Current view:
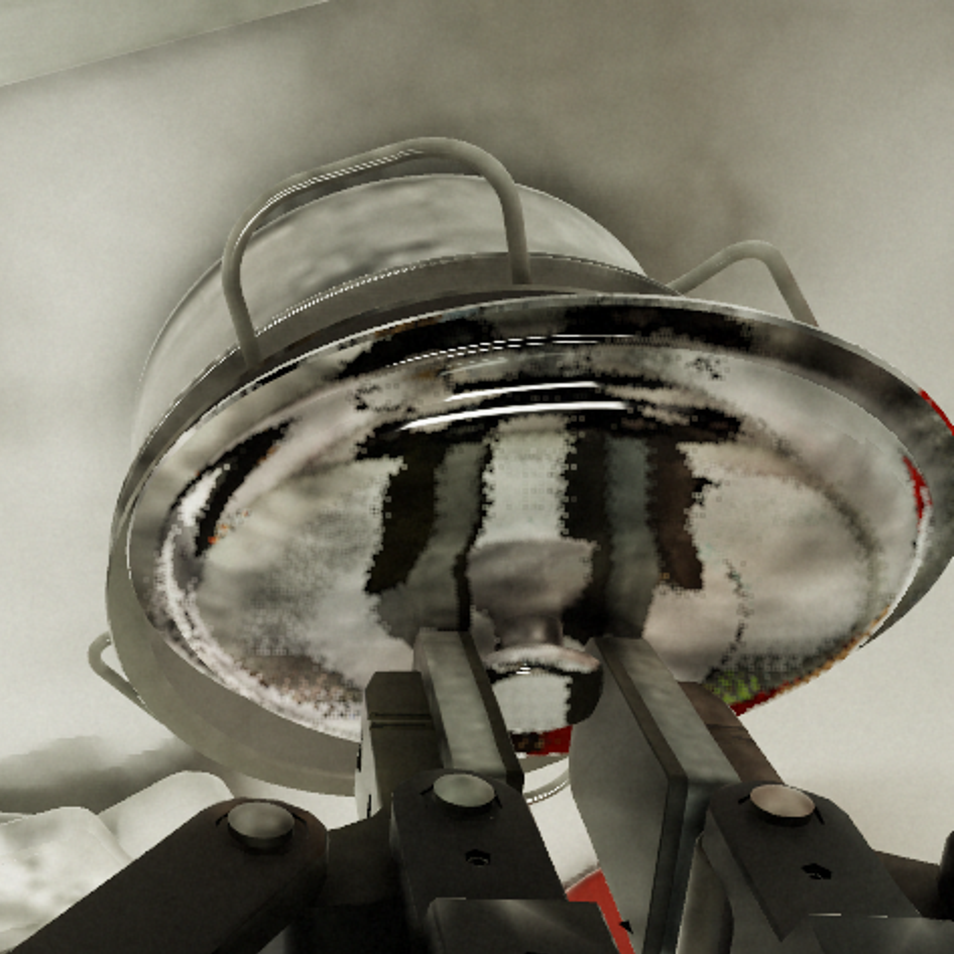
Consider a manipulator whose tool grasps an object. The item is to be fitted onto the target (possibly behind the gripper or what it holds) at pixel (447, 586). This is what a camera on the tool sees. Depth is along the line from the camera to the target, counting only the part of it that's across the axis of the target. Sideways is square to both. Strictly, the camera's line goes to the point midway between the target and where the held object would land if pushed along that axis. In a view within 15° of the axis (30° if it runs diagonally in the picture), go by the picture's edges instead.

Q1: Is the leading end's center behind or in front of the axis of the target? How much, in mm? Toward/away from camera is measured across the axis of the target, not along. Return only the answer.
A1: 22 mm in front
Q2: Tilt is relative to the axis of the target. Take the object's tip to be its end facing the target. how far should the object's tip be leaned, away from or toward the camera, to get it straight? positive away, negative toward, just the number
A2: +11°
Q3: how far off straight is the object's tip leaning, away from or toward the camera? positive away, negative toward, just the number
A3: -11°
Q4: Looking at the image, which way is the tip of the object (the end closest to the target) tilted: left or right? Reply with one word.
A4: right
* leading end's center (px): [522, 569]
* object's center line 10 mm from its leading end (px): [528, 640]
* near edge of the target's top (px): [343, 320]
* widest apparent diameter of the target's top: 706 px
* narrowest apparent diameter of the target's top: 485 px
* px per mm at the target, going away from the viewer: 4.7
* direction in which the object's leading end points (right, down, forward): [0.05, -0.85, 0.52]
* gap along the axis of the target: 22 mm
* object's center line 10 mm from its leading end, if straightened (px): [545, 626]
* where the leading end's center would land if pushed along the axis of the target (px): [477, 457]
